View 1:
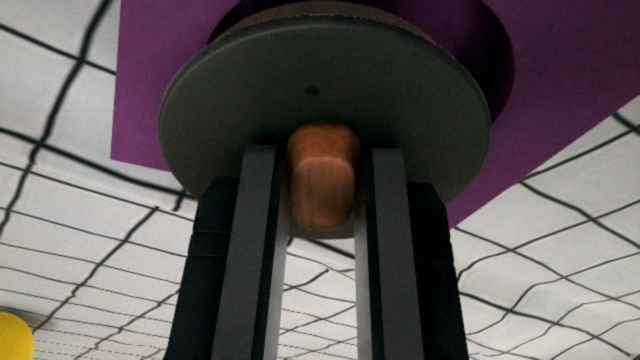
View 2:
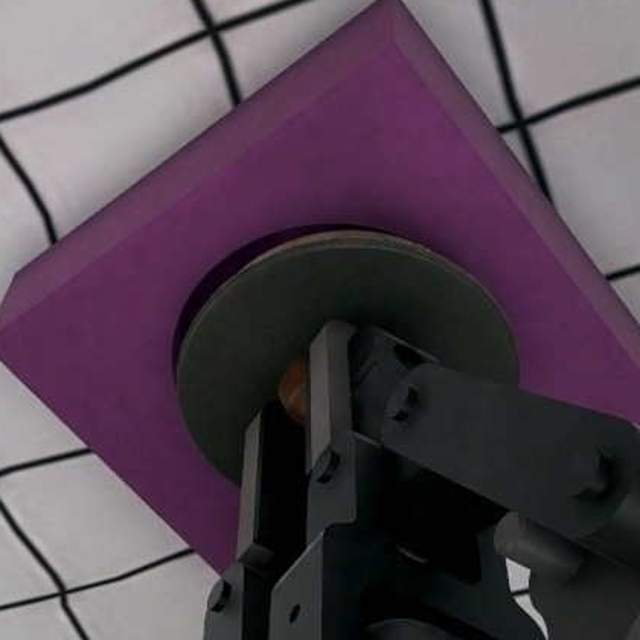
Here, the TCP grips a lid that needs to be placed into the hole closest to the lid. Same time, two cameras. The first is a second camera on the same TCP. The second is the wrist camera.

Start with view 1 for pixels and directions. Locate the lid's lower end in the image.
(324, 114)
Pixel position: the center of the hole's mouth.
(354, 98)
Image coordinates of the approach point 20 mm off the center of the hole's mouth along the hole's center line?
(355, 182)
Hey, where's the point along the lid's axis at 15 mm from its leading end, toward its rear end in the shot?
(323, 173)
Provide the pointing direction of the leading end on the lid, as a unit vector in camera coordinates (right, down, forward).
[0.02, -0.80, 0.60]
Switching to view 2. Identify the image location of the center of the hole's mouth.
(331, 369)
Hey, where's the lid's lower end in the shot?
(343, 353)
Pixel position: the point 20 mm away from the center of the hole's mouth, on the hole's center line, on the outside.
(328, 431)
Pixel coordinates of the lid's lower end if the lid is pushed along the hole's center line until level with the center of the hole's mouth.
(343, 343)
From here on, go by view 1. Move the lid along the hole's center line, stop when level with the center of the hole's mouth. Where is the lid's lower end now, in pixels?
(324, 101)
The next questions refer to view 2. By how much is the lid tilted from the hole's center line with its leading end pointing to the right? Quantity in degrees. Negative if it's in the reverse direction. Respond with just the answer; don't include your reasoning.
-4
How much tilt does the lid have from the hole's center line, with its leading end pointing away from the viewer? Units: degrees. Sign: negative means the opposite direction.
-3
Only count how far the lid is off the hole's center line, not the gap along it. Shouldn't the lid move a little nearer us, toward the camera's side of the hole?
No
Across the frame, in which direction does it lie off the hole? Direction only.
right
